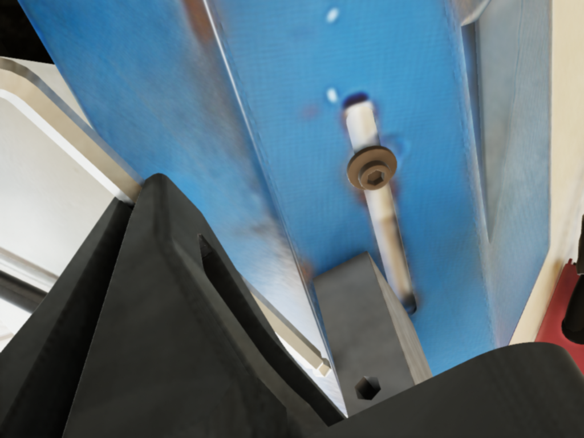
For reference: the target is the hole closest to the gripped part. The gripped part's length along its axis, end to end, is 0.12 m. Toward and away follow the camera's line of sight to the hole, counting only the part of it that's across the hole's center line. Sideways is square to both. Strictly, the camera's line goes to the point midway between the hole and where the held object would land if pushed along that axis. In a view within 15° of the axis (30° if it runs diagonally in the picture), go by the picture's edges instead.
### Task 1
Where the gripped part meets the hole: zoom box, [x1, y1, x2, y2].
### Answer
[220, 268, 390, 438]
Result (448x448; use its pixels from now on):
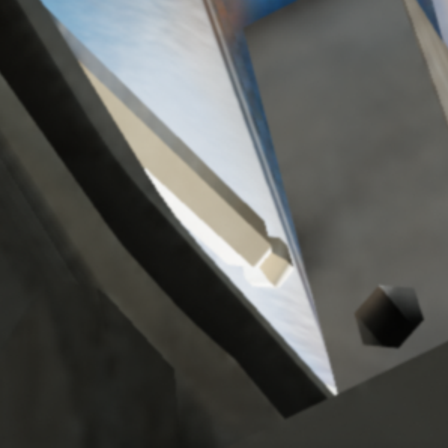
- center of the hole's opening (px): (388, 316)
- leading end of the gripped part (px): (276, 270)
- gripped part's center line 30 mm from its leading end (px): (143, 146)
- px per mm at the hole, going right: 10.2
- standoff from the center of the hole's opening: 0.0013 m
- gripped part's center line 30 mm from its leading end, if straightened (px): (143, 124)
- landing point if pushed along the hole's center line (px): (281, 276)
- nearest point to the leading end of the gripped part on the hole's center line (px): (383, 310)
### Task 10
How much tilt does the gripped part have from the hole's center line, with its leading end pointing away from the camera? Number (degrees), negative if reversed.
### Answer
+4
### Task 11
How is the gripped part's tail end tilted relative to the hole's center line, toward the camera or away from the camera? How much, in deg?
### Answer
toward, 4 deg
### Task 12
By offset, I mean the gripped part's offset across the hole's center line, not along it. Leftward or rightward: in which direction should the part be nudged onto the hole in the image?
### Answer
Rightward
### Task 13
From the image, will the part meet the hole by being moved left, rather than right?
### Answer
No
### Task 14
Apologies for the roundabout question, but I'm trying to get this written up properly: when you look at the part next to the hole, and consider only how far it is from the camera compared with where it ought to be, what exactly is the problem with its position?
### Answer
It's too far from the camera
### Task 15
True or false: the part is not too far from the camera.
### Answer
False
